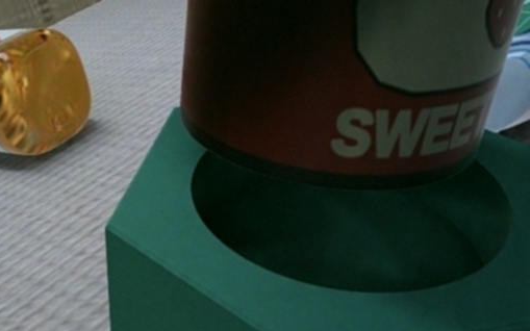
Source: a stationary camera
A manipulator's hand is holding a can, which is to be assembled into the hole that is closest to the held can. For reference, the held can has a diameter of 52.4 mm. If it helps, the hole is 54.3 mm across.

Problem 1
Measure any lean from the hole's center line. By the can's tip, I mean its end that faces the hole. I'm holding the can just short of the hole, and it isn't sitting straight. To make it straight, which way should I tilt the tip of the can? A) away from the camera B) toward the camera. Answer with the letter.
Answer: A

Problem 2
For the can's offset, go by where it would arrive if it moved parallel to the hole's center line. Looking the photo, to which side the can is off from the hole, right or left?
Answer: Left

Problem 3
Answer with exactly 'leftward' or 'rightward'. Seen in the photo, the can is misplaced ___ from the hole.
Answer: leftward

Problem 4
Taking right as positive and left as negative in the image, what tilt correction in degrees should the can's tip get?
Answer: 2°

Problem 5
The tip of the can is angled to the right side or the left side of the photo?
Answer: It is angled to the left side.

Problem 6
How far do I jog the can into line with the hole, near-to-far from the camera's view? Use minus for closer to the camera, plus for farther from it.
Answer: -10 mm

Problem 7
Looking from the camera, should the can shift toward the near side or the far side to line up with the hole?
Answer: Near side

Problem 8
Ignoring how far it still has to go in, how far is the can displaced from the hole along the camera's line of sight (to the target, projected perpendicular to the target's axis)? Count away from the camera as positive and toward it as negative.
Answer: +10 mm
